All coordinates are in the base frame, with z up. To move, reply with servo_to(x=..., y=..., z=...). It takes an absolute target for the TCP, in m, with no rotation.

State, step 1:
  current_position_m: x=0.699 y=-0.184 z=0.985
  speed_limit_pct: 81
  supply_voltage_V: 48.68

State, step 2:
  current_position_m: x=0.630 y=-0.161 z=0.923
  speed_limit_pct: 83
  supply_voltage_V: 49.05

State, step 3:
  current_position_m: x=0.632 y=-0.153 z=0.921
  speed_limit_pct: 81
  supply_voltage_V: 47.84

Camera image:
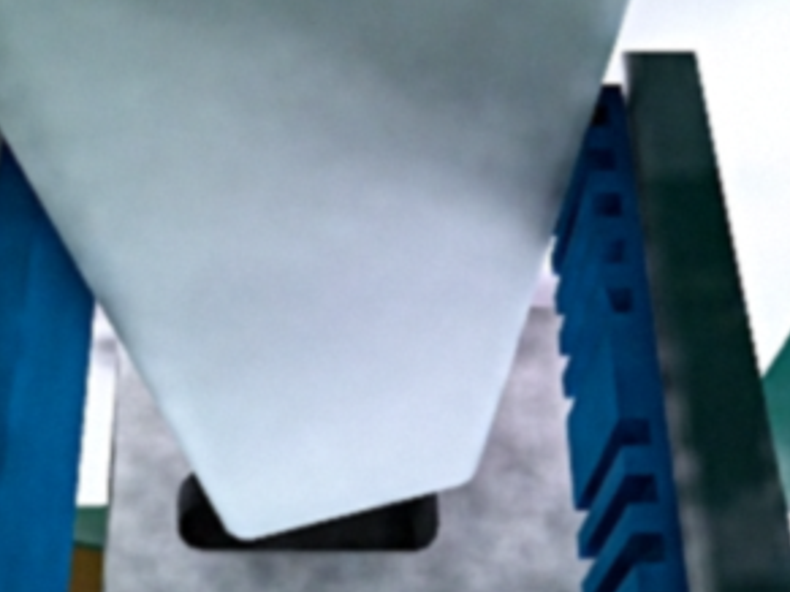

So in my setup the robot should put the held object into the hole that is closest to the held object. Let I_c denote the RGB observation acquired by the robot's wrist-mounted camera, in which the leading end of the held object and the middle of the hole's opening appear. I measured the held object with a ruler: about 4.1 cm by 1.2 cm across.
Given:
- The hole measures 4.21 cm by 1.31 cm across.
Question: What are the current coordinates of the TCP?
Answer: x=0.632 y=-0.153 z=0.921

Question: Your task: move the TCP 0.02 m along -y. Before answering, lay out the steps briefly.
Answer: Now at x=0.632 y=-0.153 z=0.921
Move by x=0.000 y=-0.020 z=0.000
x: 0.632 + 0.000 = 0.632
y: -0.153 - 0.020 = -0.173
z: 0.921 + 0.000 = 0.921
=> servo_to(x=0.632, y=-0.173, z=0.921)
